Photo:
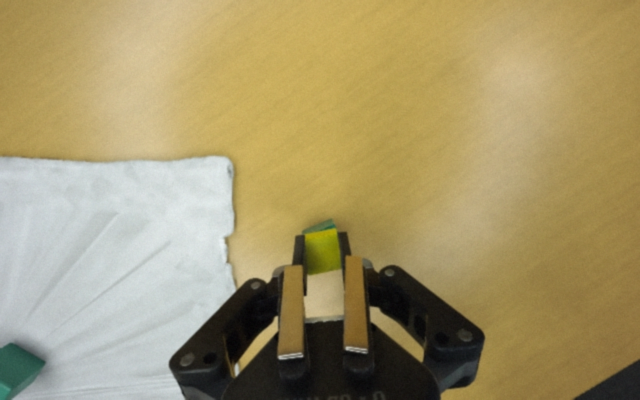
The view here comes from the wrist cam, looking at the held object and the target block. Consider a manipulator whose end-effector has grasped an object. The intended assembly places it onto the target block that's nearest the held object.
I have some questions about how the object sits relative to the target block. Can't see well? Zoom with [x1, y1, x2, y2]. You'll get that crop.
[280, 200, 380, 300]
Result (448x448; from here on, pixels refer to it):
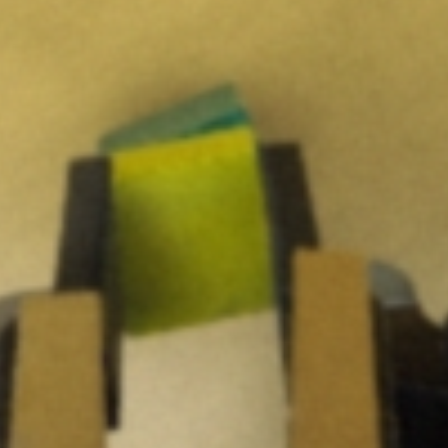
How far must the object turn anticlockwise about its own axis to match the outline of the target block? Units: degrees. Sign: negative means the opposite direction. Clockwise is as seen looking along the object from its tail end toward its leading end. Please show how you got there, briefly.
Across its leading end, its midline runs from (113, 231) to (265, 199)
Matched to the target block, that would run from (117, 244) to (261, 186)
So it's rolled about 11° clockwise
=> 11
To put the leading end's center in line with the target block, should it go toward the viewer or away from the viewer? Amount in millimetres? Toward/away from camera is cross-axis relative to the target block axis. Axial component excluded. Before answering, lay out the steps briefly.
Leading end at (189, 215), target block at (198, 208)
Gap along the axis ≈ 19.2 mm
Pushed straight on, it lands at (184, 184)
Its miss has a component of 26.7 px toward the viewer
Scale that way ≈ 5.42 px/mm
Offset = 26.7 / 5.42 = 4.9 mm
=> 4.9 mm away
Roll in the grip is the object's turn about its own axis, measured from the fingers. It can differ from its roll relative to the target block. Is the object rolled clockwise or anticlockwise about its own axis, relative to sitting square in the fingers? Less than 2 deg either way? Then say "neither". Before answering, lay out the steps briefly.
Across its leading end, its midline runs from (113, 231) to (265, 199)
Square in the fingers, that would run from (112, 223) to (266, 207)
So it's rolled about 6° anticlockwise
=> Anticlockwise
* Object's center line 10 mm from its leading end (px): (190, 235)
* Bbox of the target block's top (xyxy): [92, 107, 302, 308]
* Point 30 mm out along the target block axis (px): (208, 263)
